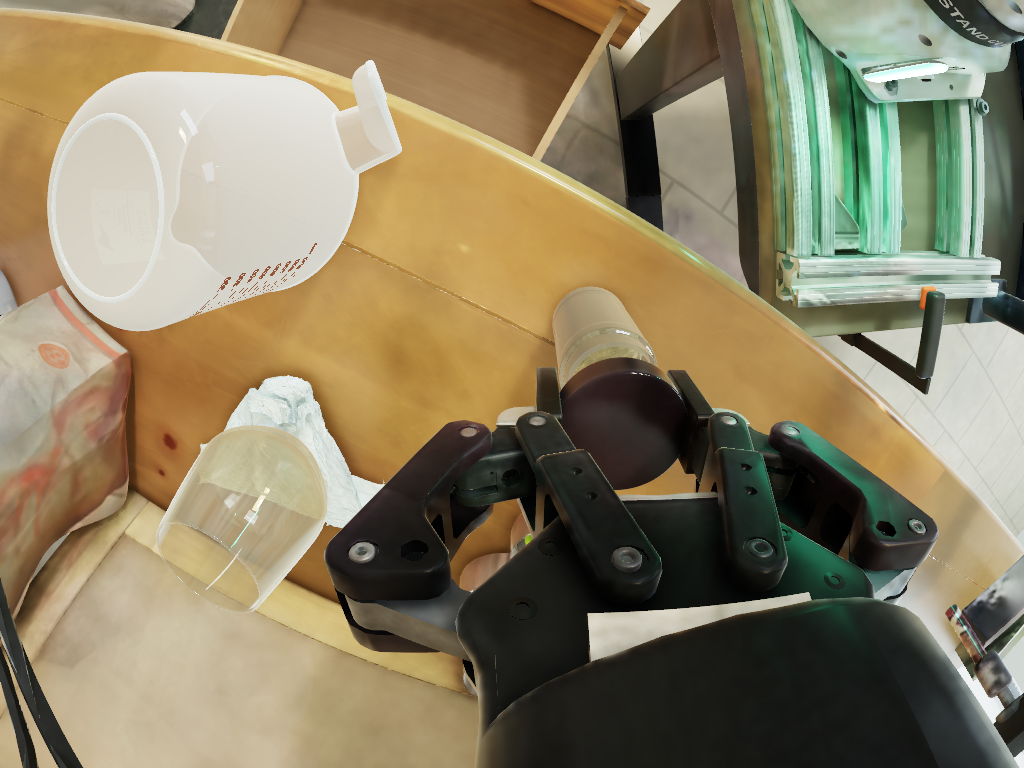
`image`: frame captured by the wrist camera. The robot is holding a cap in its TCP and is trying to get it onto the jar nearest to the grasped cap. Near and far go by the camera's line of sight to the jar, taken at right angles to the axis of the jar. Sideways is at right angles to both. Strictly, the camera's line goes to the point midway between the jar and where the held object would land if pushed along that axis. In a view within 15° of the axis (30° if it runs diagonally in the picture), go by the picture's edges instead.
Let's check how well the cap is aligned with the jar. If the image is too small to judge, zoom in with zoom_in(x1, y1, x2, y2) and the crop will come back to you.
zoom_in(430, 280, 680, 530)
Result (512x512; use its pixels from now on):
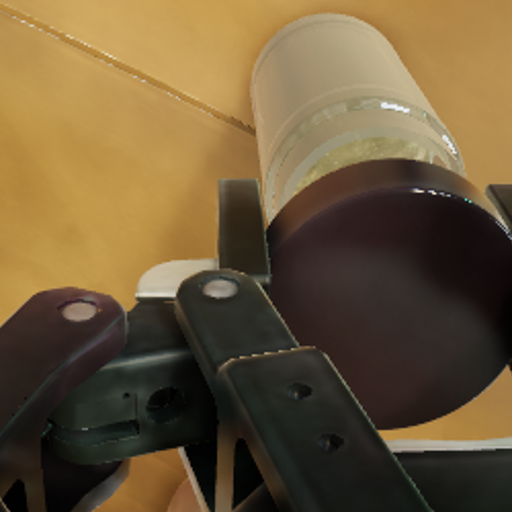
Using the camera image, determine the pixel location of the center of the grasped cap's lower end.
(383, 281)
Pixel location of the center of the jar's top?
(376, 221)
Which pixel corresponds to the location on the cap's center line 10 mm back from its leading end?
(393, 313)
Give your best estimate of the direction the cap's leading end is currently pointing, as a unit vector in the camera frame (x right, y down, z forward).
[0.04, -0.42, 0.91]
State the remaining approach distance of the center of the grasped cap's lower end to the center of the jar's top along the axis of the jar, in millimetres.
27.1 mm
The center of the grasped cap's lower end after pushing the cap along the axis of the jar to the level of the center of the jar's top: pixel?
(360, 212)
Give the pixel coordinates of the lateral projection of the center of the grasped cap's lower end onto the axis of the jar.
(401, 291)
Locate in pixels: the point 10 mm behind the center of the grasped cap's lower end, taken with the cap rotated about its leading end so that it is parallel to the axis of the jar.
(393, 313)
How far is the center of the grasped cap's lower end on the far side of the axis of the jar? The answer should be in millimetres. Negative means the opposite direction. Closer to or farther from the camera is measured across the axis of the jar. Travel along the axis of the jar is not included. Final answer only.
-2.8
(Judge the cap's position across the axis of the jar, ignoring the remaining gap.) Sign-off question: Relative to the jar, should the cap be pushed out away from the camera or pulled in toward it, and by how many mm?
Out away from the camera, 2.8 mm
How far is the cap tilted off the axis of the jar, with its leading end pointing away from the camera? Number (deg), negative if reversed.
-0.1
